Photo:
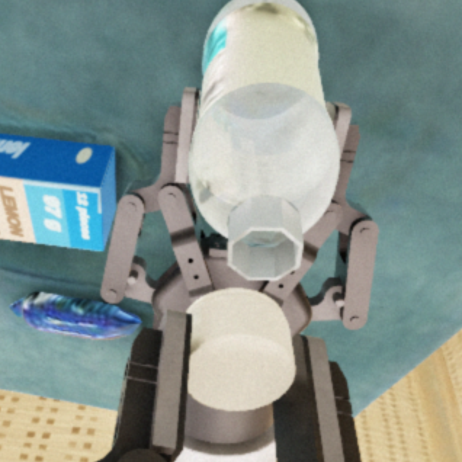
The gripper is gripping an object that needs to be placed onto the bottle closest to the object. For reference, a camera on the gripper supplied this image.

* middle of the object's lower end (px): (232, 327)
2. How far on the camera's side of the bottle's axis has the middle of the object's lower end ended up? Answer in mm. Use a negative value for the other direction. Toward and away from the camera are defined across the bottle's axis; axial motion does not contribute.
-0.4
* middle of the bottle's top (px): (264, 255)
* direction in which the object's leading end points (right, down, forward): [0.01, -0.64, 0.77]
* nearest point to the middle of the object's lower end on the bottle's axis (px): (266, 326)
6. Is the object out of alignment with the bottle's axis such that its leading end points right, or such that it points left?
left
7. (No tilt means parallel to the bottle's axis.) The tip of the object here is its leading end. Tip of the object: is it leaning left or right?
Left.
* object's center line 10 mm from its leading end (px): (235, 352)
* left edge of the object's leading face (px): (181, 330)
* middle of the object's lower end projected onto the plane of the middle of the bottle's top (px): (234, 256)
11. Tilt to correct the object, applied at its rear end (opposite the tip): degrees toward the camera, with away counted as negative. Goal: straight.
-9°
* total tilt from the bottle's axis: 10°
